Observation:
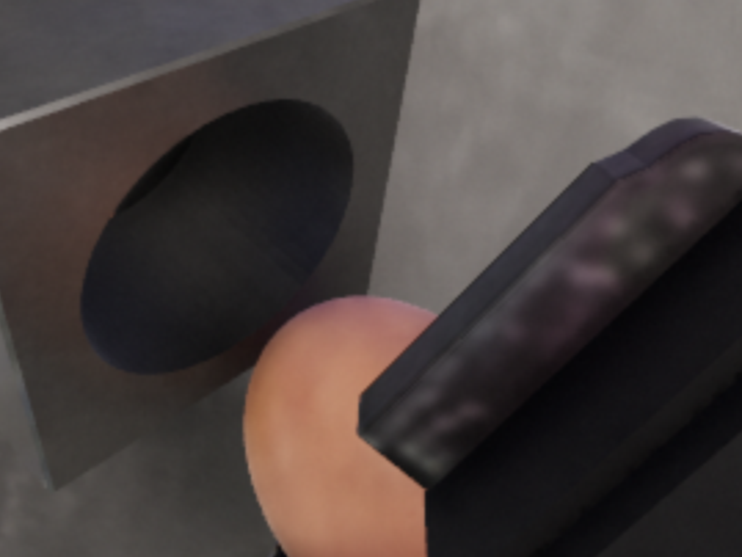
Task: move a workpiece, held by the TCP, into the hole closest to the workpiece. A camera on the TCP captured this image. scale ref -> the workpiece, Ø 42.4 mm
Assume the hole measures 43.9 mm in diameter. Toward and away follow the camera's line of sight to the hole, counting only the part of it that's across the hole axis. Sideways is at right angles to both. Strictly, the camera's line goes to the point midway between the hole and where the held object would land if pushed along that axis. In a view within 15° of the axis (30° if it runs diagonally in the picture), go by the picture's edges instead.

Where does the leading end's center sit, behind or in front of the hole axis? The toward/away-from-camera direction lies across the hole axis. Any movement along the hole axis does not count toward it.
Behind

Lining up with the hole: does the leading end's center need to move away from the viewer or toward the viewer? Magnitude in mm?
27.8 mm toward

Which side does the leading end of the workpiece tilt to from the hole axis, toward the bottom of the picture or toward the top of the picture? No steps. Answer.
Up

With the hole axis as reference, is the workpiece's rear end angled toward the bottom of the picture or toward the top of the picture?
Down
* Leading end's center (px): (296, 326)
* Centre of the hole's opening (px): (232, 245)
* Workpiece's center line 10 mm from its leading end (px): (331, 372)
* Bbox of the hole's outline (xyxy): [81, 99, 353, 373]
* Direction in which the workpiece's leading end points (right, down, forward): [-0.62, -0.69, 0.37]

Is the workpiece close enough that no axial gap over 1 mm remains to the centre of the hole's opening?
Yes
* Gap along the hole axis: 1.0 mm
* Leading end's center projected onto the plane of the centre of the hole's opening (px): (292, 323)
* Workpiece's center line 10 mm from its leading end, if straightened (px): (337, 365)
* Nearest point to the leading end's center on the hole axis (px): (237, 249)
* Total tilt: 9°
